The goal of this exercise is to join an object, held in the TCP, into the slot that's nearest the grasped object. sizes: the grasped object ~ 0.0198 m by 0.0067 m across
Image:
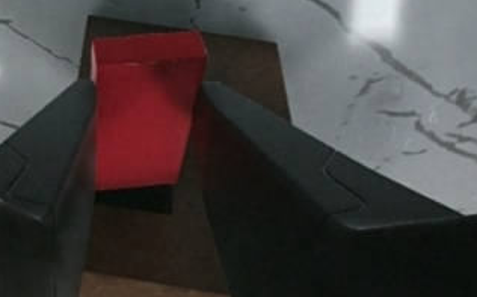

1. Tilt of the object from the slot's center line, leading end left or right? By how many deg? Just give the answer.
4° right
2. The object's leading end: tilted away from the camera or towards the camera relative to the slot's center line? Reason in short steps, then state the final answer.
If it were straight, the object would be seen about 35° from end-on
It's seen about 31° from end-on
Its tail end leans 35 - 31 = 4° towards the camera, so its leading end points away from the camera
Answer: Away
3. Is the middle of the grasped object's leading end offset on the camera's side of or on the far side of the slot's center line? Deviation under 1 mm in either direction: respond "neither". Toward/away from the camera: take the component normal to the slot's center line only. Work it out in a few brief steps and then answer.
Leading end at (132, 175), slot at (127, 192)
Gap along the axis ≈ 6.5 mm
Pushed straight in, it lands at (127, 190)
Its miss has a component of 2.1 px away from the camera
Scale that way ≈ 3.53 px/mm
Offset = 2.1 / 3.53 = 0.6 mm
Answer: neither
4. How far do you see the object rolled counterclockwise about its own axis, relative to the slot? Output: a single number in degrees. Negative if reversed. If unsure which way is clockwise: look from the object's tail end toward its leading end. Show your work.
Across its leading end, its midline runs from (90, 179) to (174, 171)
Matched to the slot, that would run from (89, 170) to (175, 180)
So it's rolled about 13° counterclockwise
Answer: 13
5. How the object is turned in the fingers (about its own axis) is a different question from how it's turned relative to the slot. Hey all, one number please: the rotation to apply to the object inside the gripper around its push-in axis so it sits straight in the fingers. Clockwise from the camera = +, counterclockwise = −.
8°
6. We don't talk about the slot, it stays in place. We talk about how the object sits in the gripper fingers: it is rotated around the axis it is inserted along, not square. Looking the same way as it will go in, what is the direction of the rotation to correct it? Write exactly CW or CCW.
CW
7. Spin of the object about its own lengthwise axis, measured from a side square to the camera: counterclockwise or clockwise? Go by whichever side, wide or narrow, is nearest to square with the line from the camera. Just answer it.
Counterclockwise
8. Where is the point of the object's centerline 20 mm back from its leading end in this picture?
(138, 125)
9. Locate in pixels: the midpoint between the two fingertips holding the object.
(135, 106)
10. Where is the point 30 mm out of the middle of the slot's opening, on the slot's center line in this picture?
(150, 113)
